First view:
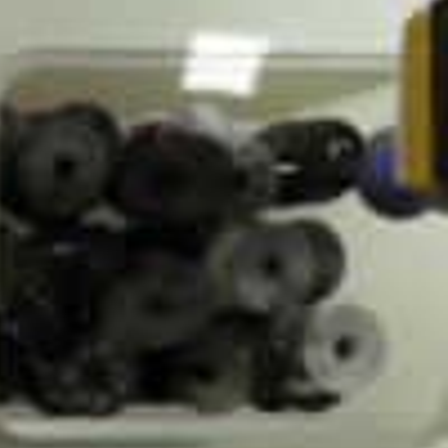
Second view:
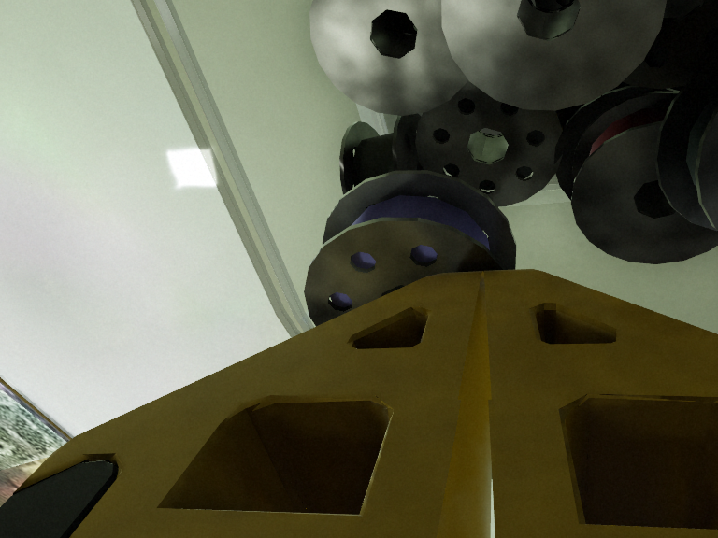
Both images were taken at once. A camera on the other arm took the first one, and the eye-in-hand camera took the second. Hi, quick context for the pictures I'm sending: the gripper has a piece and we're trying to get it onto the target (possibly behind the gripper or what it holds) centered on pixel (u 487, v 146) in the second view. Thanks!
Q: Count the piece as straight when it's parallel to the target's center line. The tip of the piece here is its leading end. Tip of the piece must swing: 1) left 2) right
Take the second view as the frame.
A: 2
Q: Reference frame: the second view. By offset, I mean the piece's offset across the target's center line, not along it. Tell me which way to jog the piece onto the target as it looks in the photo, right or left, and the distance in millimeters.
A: Right, 4.8 millimeters
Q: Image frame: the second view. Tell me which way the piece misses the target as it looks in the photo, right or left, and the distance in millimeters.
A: Left, 4.8 millimeters
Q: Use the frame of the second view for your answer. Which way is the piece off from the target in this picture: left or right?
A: left
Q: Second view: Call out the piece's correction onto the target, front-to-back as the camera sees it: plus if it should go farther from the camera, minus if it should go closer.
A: +2.1 mm
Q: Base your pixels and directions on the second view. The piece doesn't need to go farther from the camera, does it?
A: Yes, it does.
